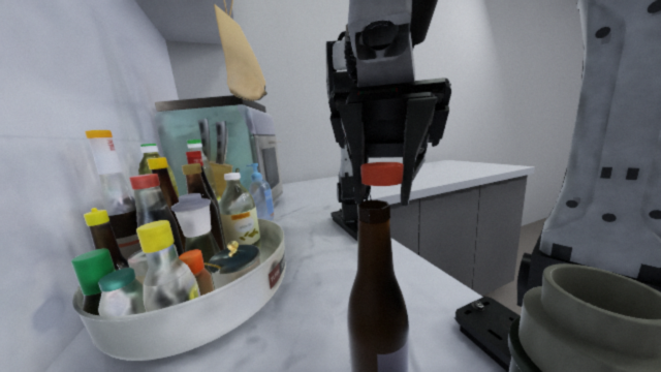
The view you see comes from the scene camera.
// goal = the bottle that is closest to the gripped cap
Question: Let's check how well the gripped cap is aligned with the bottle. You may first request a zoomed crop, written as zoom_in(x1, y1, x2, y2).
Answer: zoom_in(340, 140, 450, 250)
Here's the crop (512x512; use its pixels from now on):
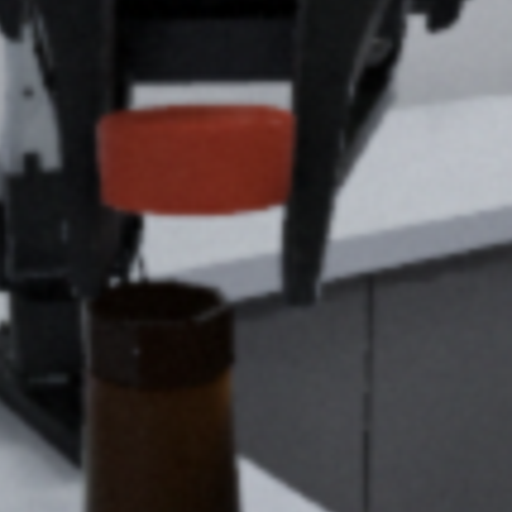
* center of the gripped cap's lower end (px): [193, 199]
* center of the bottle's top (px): [154, 300]
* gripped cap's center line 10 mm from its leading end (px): [193, 138]
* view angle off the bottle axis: 72°
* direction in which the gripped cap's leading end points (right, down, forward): [0.06, 0.98, 0.19]
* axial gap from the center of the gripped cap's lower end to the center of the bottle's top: 17.2 mm
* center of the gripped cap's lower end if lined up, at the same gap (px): [151, 200]
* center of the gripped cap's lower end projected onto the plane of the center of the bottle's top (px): [196, 301]

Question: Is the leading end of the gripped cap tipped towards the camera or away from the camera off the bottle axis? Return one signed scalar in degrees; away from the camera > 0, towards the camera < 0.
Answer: -2

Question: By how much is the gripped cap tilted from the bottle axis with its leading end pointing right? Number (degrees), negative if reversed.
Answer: -1

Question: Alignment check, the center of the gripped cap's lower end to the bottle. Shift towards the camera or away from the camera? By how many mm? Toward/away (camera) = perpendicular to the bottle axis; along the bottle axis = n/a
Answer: Can't tell exactly from this view: probably between 9.0 mm towards and 2.0 mm away. A closer look or another angle would help.
